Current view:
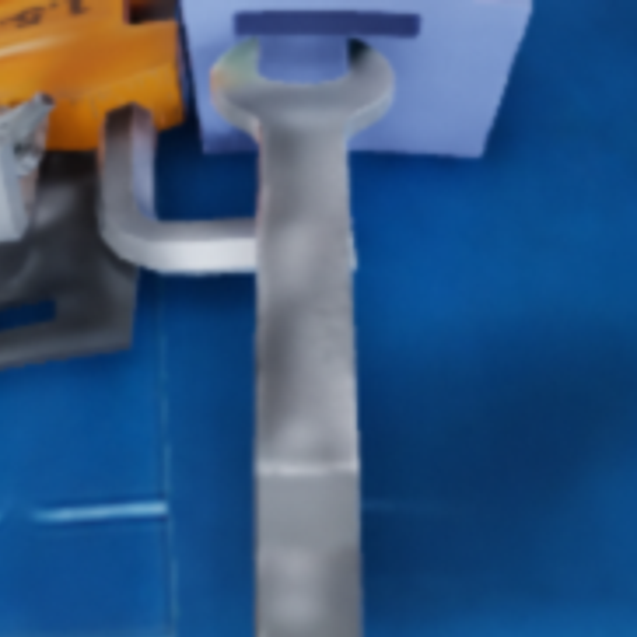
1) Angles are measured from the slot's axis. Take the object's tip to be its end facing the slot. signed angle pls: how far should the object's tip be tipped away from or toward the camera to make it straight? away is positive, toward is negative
-7°
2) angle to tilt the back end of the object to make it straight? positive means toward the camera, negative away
-7°
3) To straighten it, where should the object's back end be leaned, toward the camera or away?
It should be leaned away from the camera.
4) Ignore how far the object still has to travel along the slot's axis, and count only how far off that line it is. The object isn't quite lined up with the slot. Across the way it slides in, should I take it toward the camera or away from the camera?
toward
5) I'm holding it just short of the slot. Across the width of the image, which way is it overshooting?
To the left.
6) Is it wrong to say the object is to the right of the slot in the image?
Yes
